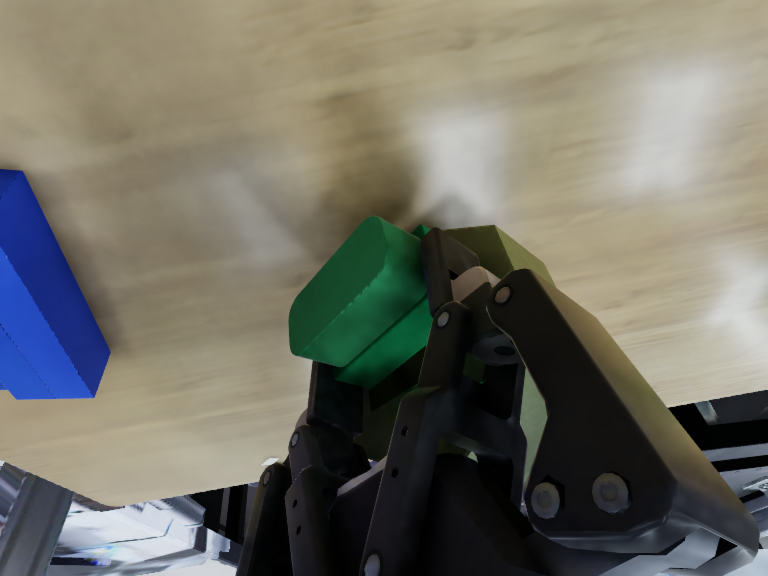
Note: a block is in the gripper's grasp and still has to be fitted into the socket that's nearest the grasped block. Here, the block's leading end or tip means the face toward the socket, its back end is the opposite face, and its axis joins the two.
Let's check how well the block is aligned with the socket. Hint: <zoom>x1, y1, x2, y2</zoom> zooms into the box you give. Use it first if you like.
<zoom>310, 180, 600, 470</zoom>
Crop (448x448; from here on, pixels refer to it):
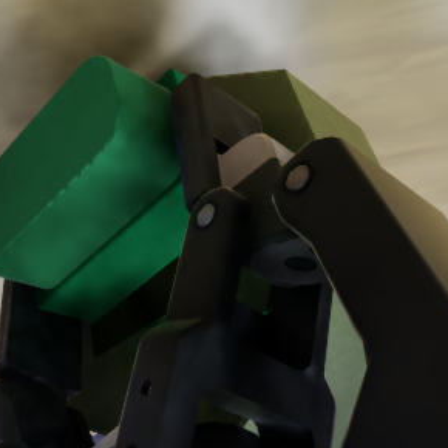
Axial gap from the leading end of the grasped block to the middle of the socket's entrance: 6 mm
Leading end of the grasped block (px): (156, 213)
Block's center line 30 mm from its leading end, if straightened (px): (68, 169)
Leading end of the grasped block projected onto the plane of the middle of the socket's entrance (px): (171, 220)
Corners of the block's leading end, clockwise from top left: (76, 232), (224, 95), (264, 188), (93, 324)
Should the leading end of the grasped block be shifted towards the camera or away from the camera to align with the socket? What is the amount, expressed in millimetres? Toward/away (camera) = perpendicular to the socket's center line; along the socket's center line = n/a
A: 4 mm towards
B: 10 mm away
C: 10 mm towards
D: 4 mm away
A
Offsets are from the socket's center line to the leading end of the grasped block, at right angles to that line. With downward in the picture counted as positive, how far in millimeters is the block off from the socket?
-7 mm
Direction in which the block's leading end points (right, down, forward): [0.76, 0.31, 0.56]
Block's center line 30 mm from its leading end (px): (64, 178)
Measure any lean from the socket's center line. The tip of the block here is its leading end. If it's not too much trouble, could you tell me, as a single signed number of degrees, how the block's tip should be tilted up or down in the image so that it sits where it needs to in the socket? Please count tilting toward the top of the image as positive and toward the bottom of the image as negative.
-4°
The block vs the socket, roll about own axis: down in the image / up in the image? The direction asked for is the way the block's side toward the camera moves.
Up
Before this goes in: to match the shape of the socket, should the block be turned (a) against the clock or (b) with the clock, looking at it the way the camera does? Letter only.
b
